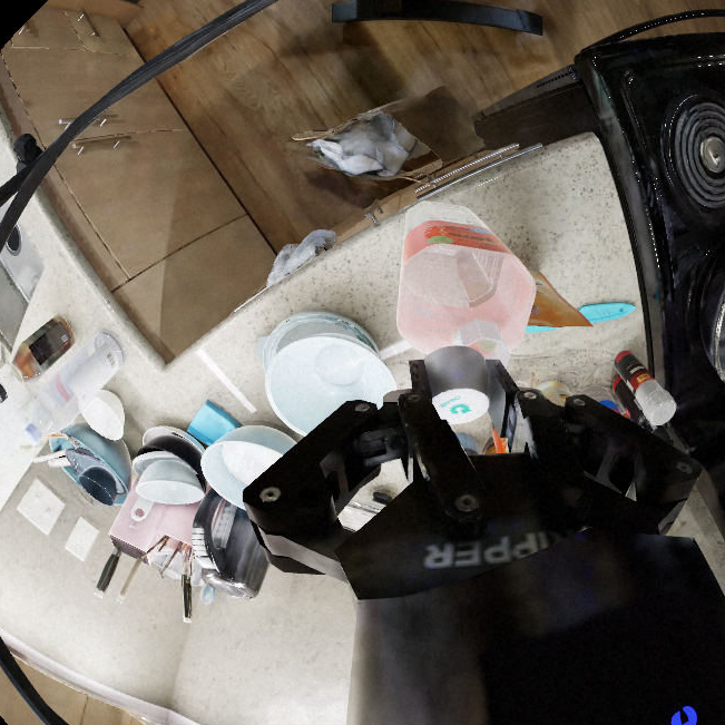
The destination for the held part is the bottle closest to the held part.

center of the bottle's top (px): (484, 360)
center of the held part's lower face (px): (452, 368)
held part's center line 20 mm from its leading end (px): (457, 401)
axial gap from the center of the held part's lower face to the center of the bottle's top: 5.3 mm
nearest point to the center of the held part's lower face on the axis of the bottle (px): (485, 365)
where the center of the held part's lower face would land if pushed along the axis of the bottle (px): (451, 362)
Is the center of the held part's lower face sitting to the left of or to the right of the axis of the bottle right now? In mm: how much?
left, 16.1 mm
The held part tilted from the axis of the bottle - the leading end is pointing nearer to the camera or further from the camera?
nearer
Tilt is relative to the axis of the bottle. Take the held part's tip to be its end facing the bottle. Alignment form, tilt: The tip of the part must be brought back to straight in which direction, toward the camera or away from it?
The tip must be brought back 16° away from the camera.
